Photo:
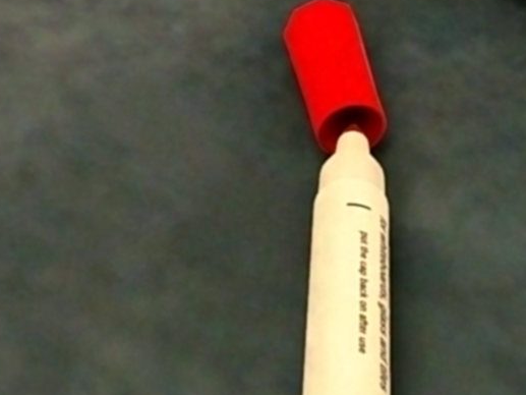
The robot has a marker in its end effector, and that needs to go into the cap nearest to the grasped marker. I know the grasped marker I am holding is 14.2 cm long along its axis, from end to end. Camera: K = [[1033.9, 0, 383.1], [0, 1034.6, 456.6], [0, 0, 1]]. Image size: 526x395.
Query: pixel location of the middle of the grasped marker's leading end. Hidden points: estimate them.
[353, 127]
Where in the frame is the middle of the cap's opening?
[351, 130]
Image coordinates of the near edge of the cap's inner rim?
[344, 107]
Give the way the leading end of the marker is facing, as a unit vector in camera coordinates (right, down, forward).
[0.00, -0.80, 0.61]
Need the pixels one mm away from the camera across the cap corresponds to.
3.4
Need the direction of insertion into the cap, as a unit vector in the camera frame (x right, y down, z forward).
[-0.23, -0.86, 0.45]
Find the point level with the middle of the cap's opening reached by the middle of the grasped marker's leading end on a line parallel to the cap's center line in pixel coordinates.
[351, 122]
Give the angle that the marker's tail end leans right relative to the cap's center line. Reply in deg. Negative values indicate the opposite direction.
-11
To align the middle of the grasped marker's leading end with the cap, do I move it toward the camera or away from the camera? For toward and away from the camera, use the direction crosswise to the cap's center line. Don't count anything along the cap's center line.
Away
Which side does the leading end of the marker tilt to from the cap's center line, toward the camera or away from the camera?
Away
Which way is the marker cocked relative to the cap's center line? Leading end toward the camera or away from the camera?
Away
